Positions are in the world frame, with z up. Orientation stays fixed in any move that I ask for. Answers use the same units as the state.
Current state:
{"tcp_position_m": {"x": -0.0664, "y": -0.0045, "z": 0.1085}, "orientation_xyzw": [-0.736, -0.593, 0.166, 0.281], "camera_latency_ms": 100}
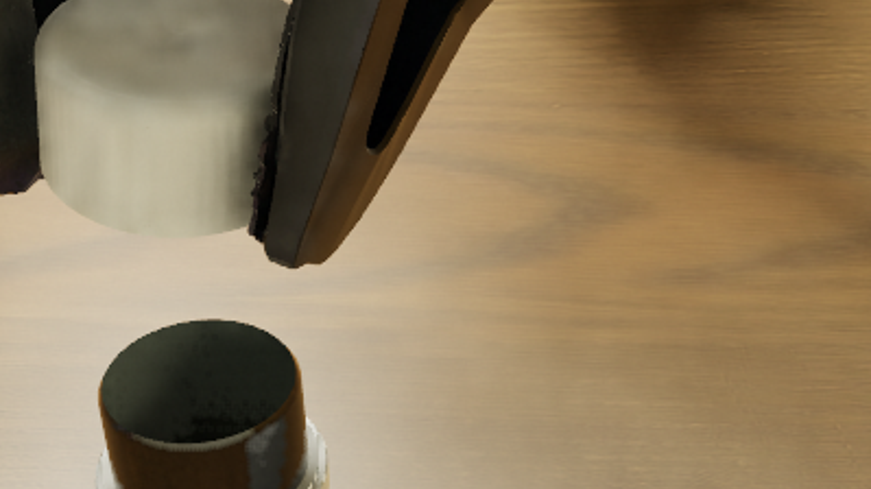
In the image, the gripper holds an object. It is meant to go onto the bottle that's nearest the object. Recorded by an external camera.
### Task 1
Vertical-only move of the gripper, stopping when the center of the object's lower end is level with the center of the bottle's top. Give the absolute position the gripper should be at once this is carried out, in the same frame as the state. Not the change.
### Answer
{"x": -0.0664, "y": -0.0045, "z": 0.0781}
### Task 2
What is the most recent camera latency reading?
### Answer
100 ms
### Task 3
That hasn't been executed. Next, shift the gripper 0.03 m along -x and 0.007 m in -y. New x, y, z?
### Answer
{"x": -0.0964, "y": -0.0115, "z": 0.1085}
